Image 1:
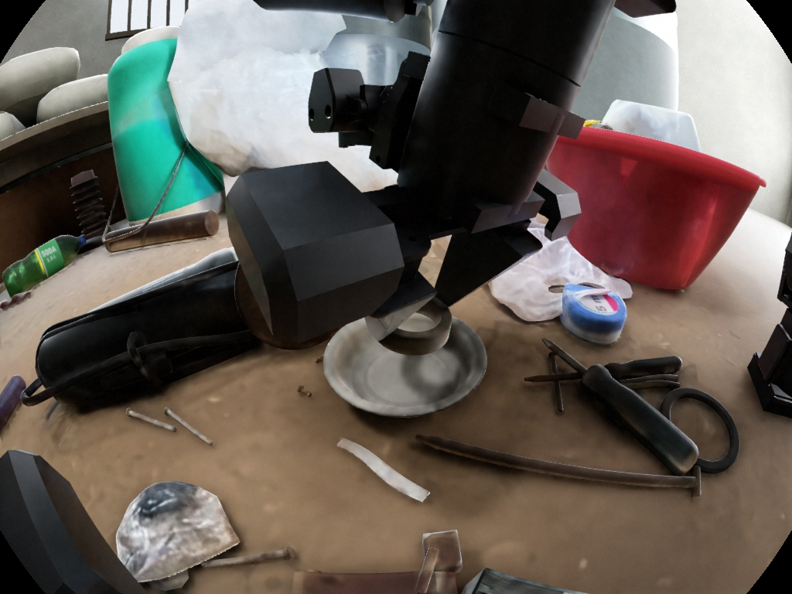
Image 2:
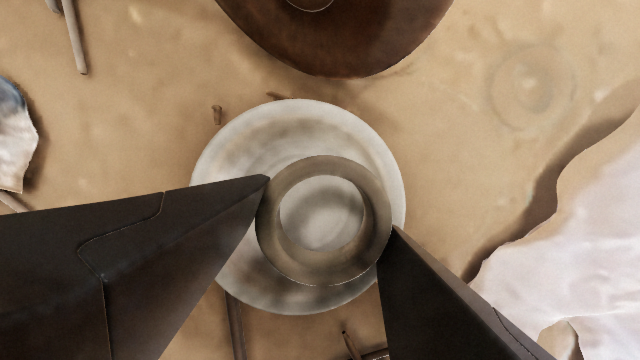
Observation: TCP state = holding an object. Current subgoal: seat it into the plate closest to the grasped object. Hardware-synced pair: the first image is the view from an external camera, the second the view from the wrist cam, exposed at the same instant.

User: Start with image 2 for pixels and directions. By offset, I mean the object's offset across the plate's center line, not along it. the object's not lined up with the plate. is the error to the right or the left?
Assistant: to the right
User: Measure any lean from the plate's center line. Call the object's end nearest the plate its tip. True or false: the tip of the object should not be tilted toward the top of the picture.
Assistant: True
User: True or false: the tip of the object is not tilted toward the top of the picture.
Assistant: False
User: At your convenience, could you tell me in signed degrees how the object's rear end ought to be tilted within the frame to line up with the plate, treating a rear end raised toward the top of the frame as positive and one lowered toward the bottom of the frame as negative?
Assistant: +7.4°
